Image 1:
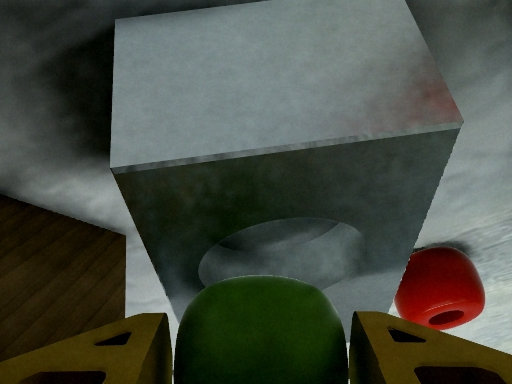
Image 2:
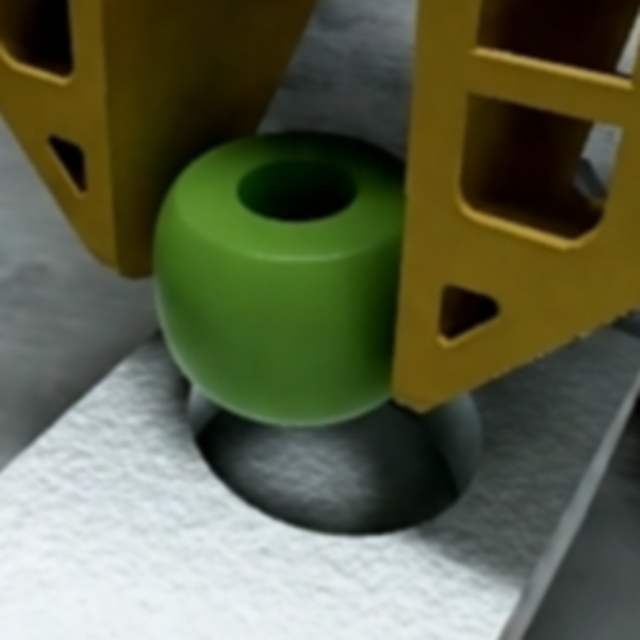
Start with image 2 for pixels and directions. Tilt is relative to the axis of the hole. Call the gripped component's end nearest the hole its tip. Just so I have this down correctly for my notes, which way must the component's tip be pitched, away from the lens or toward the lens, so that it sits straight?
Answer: Away
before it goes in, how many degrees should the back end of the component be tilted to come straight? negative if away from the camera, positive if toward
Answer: +3°
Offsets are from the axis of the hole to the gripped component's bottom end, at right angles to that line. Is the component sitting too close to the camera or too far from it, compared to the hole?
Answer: Too far
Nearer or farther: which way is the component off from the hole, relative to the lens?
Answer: Farther
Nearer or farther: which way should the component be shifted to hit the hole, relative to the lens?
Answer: Nearer
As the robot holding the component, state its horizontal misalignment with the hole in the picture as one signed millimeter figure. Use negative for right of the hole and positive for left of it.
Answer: +5.0 mm
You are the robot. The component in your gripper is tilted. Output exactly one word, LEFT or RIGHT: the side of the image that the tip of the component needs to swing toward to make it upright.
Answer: LEFT
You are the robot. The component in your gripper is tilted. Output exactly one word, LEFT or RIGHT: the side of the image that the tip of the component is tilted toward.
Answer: RIGHT
